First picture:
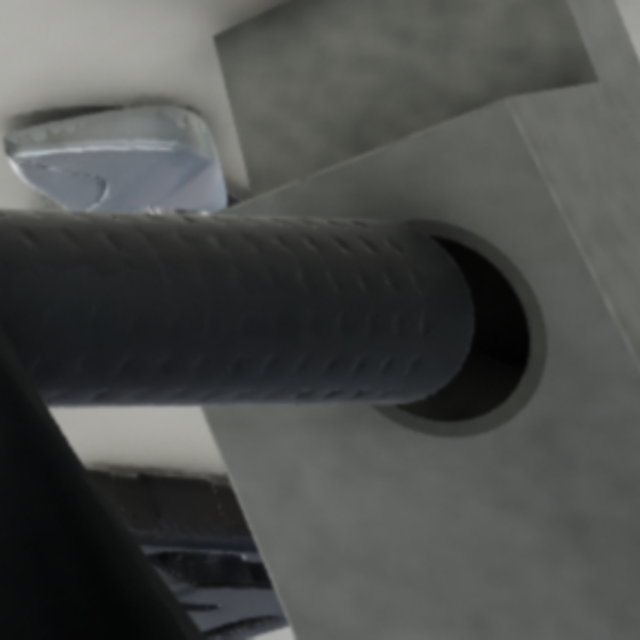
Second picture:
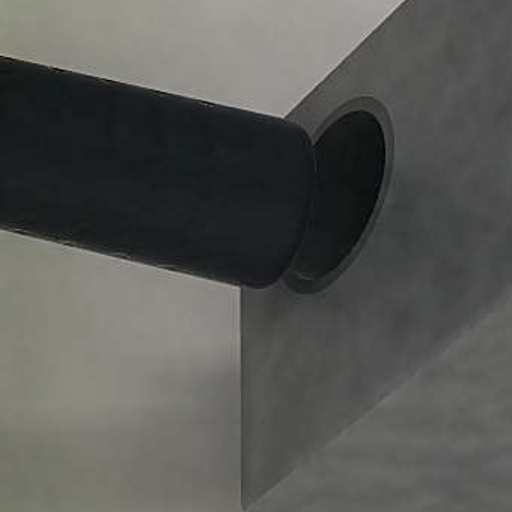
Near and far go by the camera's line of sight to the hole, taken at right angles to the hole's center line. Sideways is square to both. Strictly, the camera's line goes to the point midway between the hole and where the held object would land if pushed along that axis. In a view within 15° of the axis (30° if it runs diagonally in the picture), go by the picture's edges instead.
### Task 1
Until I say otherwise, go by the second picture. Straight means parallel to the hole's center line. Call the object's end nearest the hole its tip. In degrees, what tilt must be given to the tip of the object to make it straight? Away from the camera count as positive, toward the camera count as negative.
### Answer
+6.1°
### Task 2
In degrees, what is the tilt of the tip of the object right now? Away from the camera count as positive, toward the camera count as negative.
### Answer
-6.1°
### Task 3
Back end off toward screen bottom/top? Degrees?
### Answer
Toward screen bottom, 7.4°
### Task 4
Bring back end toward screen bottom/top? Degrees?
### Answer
Toward screen top, 7.4°
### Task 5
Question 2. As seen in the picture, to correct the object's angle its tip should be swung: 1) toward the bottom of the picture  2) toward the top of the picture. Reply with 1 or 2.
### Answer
1
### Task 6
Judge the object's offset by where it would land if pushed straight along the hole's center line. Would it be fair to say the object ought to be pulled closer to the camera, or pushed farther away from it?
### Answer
pulled
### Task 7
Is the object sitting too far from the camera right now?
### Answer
Yes
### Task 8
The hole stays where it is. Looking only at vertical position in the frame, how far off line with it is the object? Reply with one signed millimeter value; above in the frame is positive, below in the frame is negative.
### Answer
-3.9 mm
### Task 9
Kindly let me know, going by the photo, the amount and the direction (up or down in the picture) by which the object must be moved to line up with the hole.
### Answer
Up, 3.9 mm
